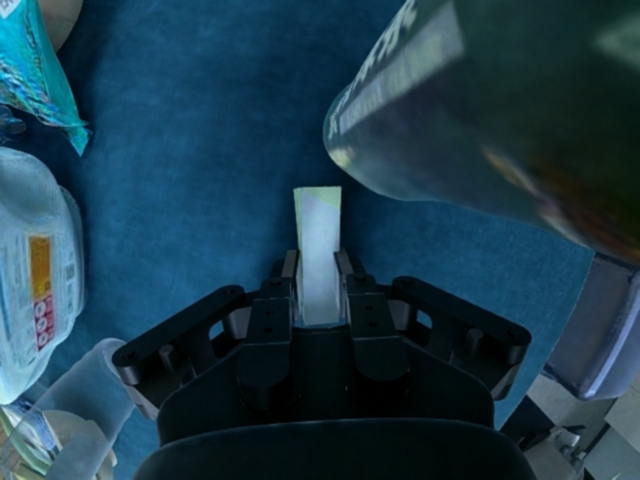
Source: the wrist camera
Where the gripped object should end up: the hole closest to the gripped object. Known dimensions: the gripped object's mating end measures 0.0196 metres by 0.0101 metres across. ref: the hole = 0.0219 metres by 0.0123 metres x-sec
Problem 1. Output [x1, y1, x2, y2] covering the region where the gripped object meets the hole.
[230, 180, 410, 360]
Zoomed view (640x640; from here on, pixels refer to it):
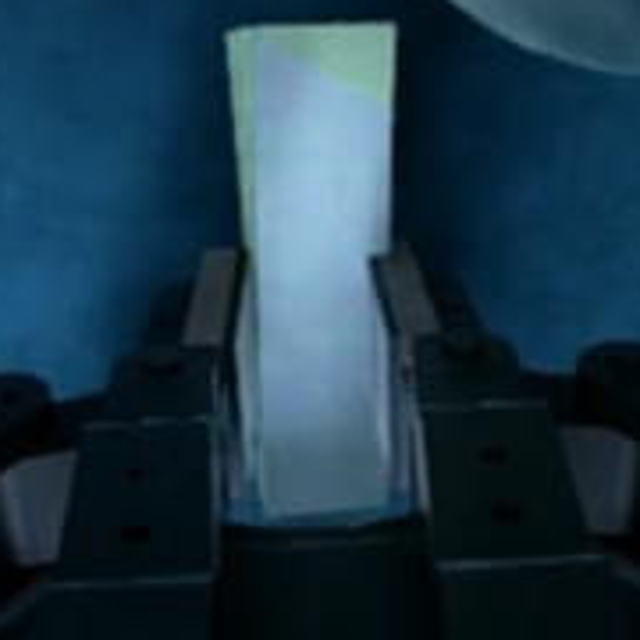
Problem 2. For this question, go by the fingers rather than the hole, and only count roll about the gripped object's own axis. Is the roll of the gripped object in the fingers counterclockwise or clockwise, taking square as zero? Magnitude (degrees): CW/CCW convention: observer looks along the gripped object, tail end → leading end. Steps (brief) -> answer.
Across its leading end, its midline runs from (262, 505) to (380, 495)
Square in the fingers, that would run from (261, 501) to (381, 498)
So it's rolled about 7° counterclockwise
Answer: 7° counterclockwise
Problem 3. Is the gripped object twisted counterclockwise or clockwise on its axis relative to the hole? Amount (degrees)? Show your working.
Across its leading end, its midline runs from (262, 505) to (380, 495)
Matched to the hole, that would run from (261, 502) to (381, 498)
So it's rolled about 5° counterclockwise
Answer: 5° counterclockwise
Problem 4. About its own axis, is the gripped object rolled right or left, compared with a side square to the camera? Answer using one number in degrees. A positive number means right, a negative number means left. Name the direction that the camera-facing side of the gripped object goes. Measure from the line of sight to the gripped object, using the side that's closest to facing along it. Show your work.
Across its leading end, its midline runs from (262, 505) to (380, 495)
Square to the camera, that would run from (261, 501) to (381, 499)
So it's rolled about 8° right
Answer: 8
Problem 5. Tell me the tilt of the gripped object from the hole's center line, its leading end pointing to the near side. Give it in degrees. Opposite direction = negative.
1
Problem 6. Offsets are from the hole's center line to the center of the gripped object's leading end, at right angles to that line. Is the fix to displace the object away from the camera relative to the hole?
No
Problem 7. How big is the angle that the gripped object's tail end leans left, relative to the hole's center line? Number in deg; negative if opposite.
1
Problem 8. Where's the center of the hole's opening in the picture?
(319, 544)
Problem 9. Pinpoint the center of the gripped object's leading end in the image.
(321, 500)
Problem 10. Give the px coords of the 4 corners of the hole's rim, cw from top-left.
(249, 527), (384, 523), (393, 562), (249, 567)
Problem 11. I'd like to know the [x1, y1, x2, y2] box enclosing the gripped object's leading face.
[259, 482, 386, 519]
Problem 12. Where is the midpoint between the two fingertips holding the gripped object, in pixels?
(310, 321)
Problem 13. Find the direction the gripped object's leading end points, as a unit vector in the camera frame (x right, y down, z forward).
[0.01, 0.98, 0.20]
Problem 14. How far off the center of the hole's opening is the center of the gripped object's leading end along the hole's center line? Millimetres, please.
4.0 mm
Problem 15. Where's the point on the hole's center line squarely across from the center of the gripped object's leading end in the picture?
(319, 522)
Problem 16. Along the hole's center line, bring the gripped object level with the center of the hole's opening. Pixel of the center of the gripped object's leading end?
(322, 522)
